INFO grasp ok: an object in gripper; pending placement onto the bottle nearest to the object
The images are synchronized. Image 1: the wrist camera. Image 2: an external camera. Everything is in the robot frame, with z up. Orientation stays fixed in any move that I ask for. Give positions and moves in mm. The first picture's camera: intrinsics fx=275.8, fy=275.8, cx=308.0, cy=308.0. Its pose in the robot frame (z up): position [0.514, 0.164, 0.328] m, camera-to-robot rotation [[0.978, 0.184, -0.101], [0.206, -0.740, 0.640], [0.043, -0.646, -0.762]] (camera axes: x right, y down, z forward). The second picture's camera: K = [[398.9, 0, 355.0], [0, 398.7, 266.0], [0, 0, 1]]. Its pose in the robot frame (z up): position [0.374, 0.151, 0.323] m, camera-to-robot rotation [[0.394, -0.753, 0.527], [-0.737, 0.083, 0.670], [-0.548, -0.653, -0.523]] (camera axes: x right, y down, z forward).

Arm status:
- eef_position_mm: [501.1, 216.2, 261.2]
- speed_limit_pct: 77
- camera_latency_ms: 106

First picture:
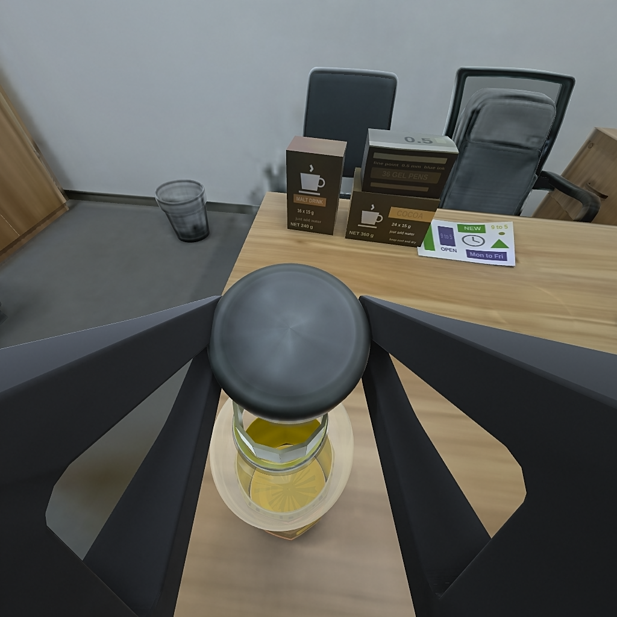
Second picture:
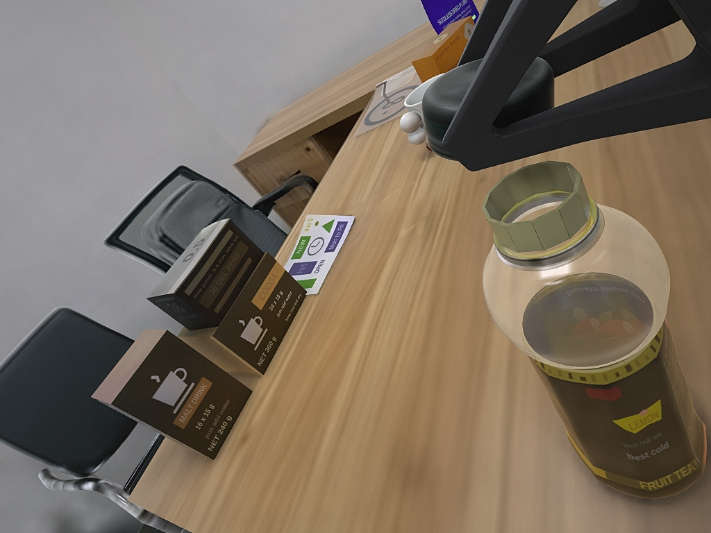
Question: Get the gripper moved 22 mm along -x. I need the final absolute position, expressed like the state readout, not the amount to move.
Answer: [479.1, 216.2, 261.2]
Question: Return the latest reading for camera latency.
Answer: 106 ms
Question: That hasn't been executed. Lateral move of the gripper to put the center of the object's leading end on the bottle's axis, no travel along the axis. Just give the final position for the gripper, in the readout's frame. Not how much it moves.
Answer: [498.8, 211.2, 261.2]
